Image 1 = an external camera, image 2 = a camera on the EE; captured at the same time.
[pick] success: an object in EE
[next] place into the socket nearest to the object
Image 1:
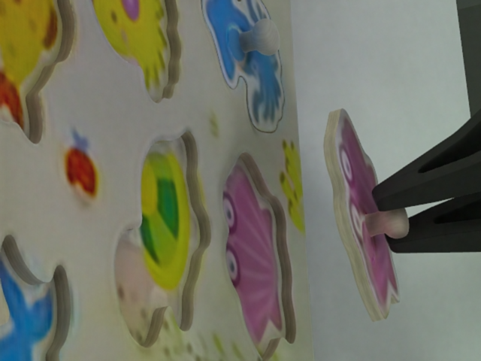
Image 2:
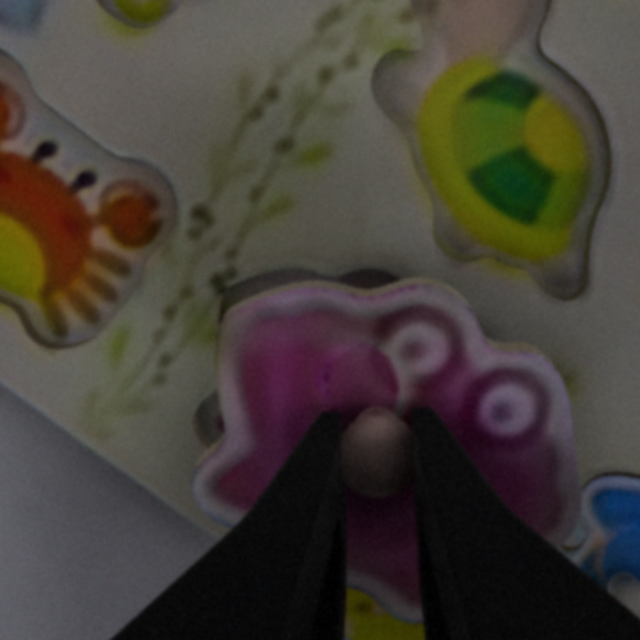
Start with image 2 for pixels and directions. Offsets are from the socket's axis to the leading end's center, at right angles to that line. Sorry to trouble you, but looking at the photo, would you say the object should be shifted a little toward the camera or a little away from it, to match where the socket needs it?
away
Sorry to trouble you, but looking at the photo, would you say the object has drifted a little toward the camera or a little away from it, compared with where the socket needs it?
toward
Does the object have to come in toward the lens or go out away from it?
out
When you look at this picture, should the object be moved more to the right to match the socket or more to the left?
left
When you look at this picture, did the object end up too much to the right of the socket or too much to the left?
right
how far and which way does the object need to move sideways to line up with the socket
7.8 mm left
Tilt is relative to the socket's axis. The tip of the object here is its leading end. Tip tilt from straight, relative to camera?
5° toward the camera.
